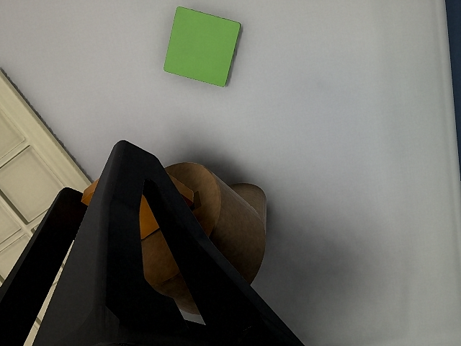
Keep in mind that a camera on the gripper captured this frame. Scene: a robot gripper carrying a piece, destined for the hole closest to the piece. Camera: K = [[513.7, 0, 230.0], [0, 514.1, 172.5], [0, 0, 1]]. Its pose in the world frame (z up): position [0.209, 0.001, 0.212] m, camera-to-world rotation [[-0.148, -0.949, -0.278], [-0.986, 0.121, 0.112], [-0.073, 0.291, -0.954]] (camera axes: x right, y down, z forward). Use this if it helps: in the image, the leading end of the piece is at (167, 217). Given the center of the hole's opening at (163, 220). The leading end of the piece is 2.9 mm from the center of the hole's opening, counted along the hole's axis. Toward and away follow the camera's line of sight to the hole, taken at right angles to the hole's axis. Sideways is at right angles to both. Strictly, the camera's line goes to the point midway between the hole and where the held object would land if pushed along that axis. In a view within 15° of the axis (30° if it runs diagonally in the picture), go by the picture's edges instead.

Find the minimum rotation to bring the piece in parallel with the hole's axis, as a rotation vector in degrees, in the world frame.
[8, -8, -6]
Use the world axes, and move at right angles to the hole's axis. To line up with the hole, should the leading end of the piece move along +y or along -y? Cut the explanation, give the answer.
+y
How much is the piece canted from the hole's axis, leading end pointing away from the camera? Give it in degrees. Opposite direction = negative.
-12.5
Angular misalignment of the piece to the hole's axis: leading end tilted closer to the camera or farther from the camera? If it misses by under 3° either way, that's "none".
Closer
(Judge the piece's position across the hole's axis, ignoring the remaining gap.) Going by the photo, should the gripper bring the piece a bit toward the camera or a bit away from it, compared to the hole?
A bit away from the camera, 4 mm.
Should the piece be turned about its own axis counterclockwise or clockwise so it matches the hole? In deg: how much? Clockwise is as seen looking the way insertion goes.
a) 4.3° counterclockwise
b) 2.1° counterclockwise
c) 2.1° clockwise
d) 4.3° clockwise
a
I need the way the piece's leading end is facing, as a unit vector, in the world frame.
[-0.75, -0.54, -0.38]
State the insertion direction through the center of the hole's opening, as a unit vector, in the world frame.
[-0.73, -0.40, -0.55]
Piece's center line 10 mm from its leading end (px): (144, 201)
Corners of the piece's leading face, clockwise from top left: (142, 229), (194, 192), (194, 203), (141, 240)
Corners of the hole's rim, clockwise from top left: (133, 231), (192, 195), (194, 208), (134, 245)
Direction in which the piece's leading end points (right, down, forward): [0.67, 0.53, 0.51]
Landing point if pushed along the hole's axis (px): (172, 220)
